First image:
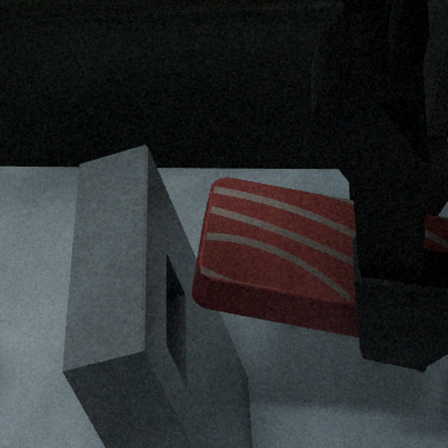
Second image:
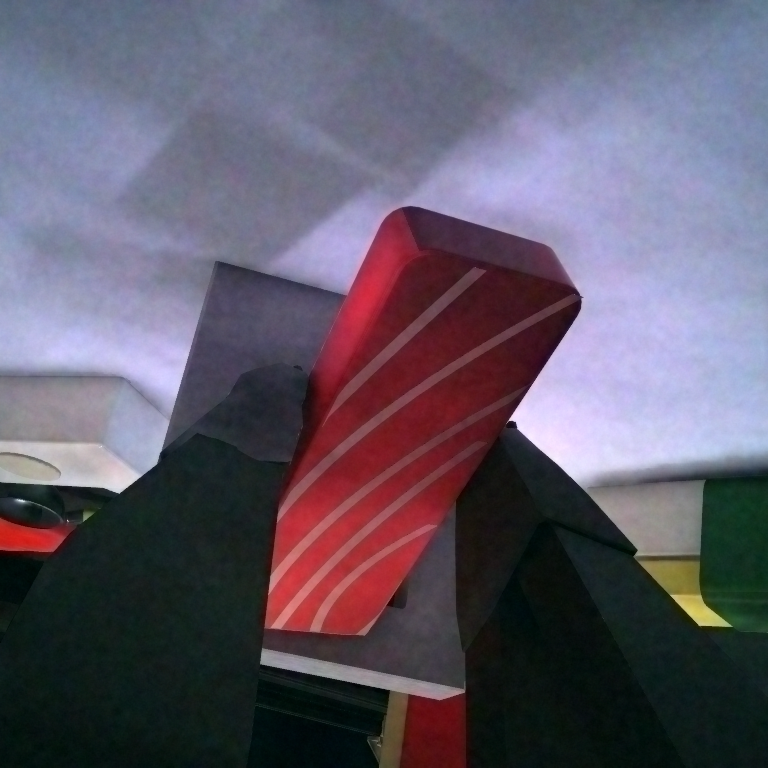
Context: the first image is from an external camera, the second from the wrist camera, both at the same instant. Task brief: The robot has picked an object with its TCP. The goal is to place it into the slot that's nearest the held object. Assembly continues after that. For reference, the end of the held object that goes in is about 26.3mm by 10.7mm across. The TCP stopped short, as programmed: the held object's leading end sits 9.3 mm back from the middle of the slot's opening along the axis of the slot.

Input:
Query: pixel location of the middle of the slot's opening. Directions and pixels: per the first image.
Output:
(176, 318)

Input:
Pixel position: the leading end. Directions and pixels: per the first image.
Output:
(201, 239)

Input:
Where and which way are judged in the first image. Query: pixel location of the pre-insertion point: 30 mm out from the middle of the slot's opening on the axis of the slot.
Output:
(320, 282)

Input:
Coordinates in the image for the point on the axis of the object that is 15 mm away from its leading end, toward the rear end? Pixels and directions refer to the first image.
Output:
(274, 253)

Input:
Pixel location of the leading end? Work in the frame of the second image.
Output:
(291, 605)

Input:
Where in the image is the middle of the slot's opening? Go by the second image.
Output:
(338, 560)

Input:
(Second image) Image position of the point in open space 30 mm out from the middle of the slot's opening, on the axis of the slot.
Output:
(376, 517)

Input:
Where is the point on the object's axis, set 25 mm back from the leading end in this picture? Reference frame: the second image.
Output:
(346, 509)

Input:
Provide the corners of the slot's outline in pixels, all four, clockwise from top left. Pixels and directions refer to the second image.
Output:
(271, 512), (414, 544), (405, 609), (257, 577)

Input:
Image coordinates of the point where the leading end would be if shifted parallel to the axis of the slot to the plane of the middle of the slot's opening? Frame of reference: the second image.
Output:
(283, 615)

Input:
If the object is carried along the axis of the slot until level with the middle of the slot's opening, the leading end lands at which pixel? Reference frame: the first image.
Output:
(157, 251)

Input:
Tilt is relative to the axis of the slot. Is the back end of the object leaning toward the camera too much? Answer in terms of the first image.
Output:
No

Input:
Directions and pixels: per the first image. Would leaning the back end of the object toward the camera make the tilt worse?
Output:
No

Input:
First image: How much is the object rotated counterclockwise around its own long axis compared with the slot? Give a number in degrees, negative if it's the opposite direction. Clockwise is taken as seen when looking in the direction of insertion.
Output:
12

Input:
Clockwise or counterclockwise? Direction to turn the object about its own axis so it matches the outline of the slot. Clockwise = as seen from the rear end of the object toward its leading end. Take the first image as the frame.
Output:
Clockwise

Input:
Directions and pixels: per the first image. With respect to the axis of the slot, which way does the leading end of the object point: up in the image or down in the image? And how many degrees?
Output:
25° up

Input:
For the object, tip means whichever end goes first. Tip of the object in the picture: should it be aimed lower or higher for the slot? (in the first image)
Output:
lower

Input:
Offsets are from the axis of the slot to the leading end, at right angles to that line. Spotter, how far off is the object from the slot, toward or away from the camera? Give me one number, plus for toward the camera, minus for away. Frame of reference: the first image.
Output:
+1.4 mm

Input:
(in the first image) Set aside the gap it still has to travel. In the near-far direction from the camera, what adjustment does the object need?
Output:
Move it farther from the camera.

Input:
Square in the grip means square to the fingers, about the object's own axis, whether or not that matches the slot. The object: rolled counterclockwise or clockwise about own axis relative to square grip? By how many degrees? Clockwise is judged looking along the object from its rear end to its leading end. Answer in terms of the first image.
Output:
11° counterclockwise
